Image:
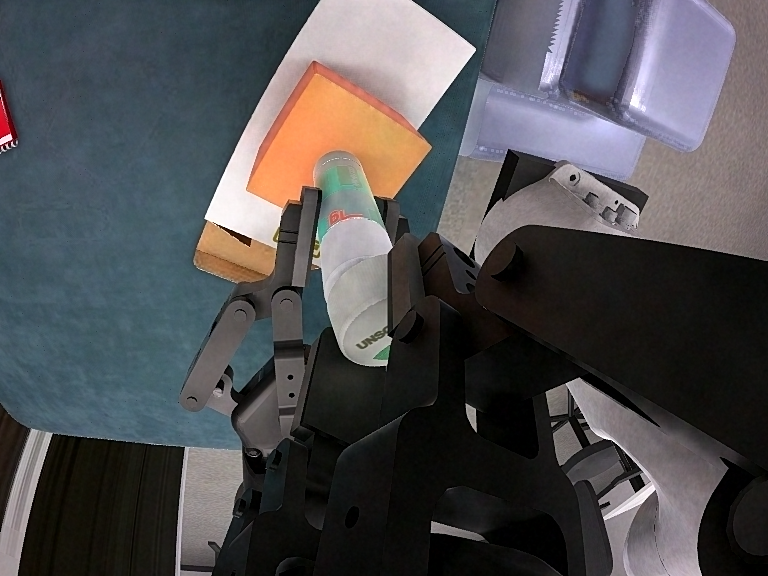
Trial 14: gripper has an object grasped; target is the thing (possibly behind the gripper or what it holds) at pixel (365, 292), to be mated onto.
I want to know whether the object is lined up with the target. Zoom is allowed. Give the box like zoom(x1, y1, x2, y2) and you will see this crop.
zoom(320, 170, 530, 380)
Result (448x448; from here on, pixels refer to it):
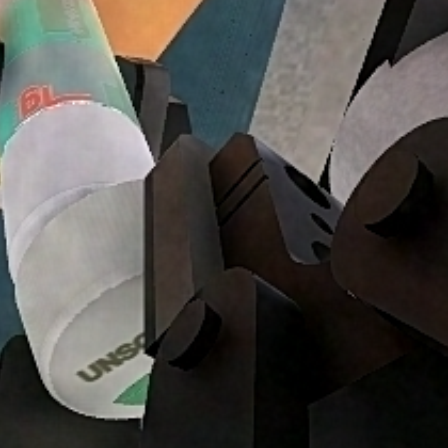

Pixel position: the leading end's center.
(130, 269)

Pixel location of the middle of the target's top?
(97, 262)

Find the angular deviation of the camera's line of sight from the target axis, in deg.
40

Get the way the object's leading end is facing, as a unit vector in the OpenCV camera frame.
[-0.31, -0.68, 0.67]

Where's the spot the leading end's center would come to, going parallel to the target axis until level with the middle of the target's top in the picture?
(124, 249)

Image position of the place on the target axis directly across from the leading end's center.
(101, 281)

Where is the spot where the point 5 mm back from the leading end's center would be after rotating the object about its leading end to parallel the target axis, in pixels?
(136, 294)

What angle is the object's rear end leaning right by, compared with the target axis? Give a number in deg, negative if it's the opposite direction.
7

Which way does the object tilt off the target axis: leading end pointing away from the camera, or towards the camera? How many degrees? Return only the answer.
7 degrees towards

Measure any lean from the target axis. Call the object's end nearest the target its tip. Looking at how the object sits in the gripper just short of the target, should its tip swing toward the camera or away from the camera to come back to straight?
Its tip should swing 7° away from the camera.

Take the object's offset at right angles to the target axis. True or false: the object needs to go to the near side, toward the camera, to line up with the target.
False

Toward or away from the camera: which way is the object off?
Toward the camera

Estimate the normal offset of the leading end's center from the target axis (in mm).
4.2
